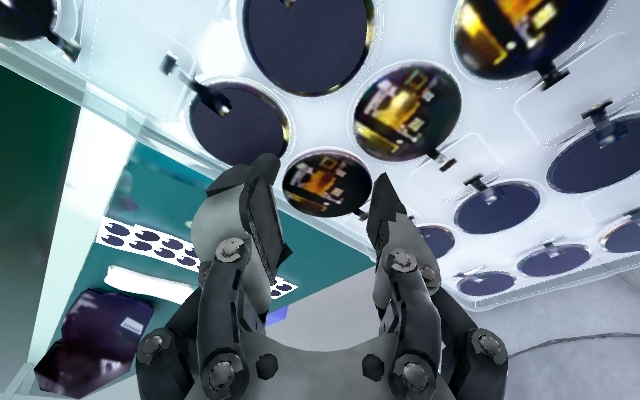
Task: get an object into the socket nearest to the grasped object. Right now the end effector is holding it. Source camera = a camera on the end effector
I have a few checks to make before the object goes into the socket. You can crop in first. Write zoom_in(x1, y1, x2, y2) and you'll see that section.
zoom_in(240, 70, 430, 260)
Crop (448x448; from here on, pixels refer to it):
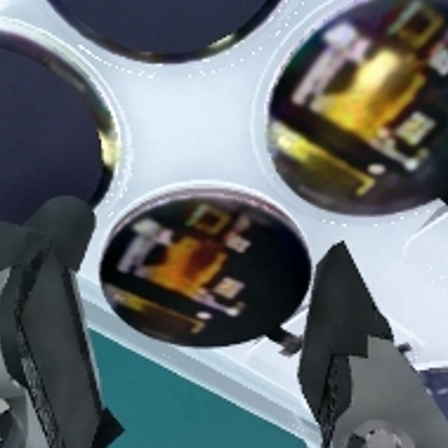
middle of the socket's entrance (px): [204, 272]
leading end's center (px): [204, 272]
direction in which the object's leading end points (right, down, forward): [0.01, -0.73, 0.68]
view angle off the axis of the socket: 43°
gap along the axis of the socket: 7 mm
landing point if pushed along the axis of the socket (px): [205, 252]

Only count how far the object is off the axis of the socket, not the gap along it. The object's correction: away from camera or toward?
Away from the camera.

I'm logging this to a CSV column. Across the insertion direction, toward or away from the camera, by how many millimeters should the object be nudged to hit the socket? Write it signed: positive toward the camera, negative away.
-6

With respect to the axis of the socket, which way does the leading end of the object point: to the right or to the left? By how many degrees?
left, 1°

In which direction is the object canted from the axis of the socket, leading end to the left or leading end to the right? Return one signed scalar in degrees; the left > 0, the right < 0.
1

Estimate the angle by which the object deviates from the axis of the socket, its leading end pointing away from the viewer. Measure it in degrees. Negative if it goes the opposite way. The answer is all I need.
-1
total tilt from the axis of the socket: 1°
